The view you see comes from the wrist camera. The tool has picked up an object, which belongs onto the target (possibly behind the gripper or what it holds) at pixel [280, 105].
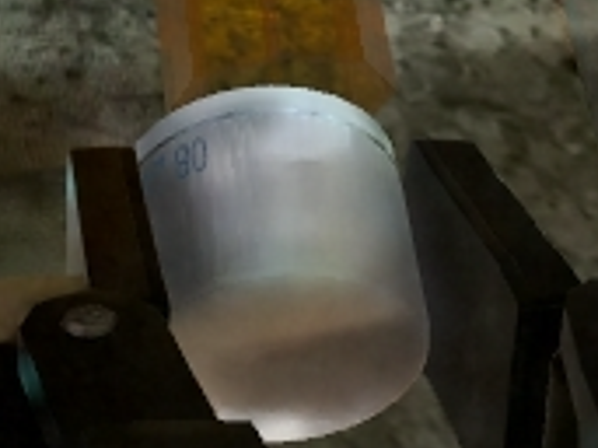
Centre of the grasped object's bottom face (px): (256, 181)
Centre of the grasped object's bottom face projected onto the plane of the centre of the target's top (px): (248, 121)

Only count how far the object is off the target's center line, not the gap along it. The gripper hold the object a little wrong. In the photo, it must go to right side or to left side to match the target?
Right side

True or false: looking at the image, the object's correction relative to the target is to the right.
True

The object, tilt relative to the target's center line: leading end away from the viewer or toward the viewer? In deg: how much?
19° away

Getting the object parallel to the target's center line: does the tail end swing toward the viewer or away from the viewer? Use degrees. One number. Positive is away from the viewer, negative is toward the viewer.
19

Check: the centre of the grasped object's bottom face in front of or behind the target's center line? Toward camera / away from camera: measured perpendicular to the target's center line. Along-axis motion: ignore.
Behind

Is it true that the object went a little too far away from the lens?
Yes
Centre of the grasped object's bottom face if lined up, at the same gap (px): (290, 165)
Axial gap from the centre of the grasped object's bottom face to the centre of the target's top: 7.4 mm
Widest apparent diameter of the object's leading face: 276 px
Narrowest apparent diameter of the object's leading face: 178 px
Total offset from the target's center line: 5.2 mm
